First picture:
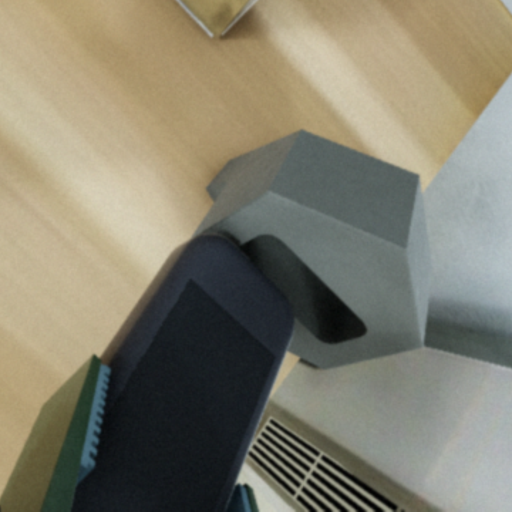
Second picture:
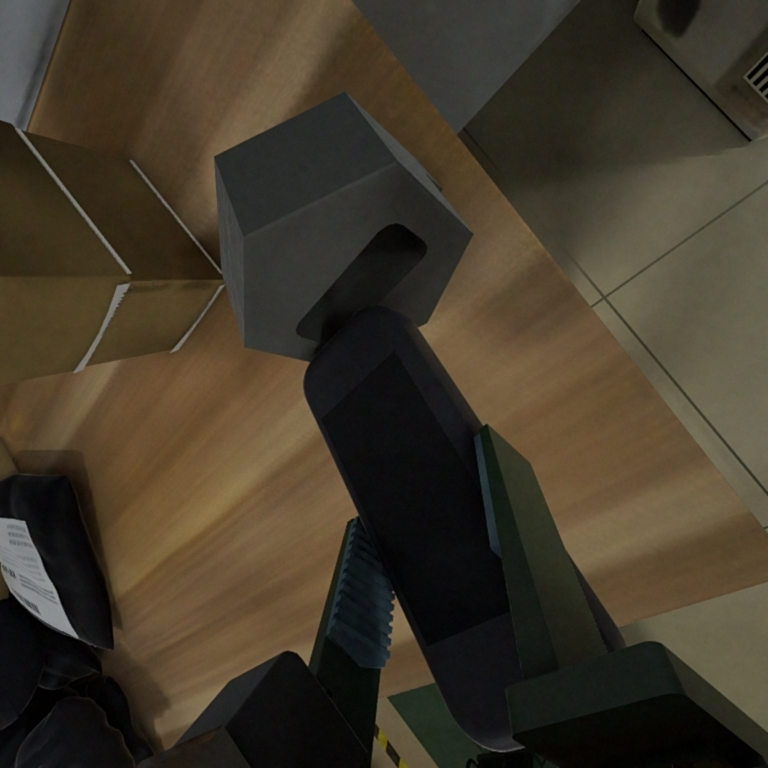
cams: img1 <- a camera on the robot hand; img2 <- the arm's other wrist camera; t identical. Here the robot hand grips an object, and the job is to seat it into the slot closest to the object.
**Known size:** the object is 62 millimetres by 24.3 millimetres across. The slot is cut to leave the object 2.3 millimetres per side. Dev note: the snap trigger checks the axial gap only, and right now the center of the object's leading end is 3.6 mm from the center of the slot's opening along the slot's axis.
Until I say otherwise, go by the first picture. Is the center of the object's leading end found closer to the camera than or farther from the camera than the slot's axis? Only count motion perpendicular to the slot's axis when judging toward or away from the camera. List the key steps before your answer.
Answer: The first picture: leading end at (244, 269), slot at (299, 291)
The second picture: leading end at (345, 338), slot at (359, 291)
Let g be the gap along the axis, d the offset away from the first picture's camera, and s the offset to the right in the first picture
s ≈ -26.1 mm
In the first picture it looks 0.3 mm out along the axis: 0.78 g + 0.63 d + 0.05 s = 0.3
In the second picture it looks -16.4 mm across the axis (right is positive): 0.83 d + 0.56 s = -16.4
Solving: g = 3.8 mm, d = -2.1 mm
So: closer

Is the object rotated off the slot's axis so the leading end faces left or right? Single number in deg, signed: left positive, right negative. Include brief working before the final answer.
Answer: Leading end at (244, 269)
50 mm back along its center line: (193, 366)
If it were straight, that would be at (196, 362)
The difference has a component of 2.0 px left
At about 2.66 px/mm, that's 2.0 / 2.66 = 0.8 mm
Its tail end leans asin(0.8 / 50) = 1° that way, so its leading end points right
So: -1

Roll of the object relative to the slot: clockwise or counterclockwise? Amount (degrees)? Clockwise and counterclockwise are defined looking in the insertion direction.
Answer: 1 degree clockwise

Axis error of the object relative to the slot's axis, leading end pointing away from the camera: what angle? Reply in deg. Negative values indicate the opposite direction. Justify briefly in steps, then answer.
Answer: If it were straight, the object would be seen about 51° from end-on
It's seen about 56° from end-on
Its tail end leans 56 - 51 = 5° farther from the camera, so its leading end points closer to the camera
So: -5
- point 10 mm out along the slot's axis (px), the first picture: (293, 308)
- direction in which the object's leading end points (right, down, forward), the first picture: [0.44, -0.61, 0.67]
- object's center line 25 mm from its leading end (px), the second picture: (368, 380)
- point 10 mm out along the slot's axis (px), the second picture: (368, 308)
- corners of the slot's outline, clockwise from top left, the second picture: (391, 216), (433, 248), (335, 346), (288, 333)
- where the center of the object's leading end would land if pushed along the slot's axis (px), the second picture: (342, 333)
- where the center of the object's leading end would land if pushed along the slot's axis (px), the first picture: (247, 263)

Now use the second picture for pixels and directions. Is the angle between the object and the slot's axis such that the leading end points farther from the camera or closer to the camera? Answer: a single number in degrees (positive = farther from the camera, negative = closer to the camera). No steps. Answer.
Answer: -3

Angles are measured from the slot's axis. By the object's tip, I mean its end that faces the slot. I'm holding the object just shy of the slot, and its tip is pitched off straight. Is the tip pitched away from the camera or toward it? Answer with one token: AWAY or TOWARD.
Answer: TOWARD
